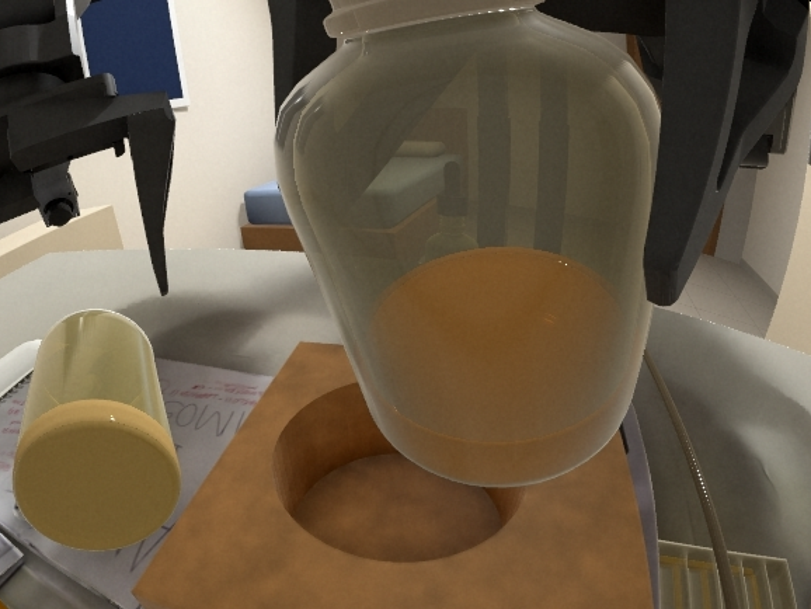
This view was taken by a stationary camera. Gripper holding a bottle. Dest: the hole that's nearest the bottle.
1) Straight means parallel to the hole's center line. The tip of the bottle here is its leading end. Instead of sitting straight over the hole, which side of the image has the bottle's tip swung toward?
Right
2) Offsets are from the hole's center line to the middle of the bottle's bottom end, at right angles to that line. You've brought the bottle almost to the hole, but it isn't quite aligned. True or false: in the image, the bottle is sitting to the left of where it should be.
False
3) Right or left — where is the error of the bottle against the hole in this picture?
Right
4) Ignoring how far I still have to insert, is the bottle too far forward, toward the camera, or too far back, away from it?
It's too far back.
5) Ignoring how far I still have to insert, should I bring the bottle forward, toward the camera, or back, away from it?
I should bring it forward.
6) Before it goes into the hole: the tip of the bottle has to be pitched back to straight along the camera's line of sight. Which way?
Toward the lens
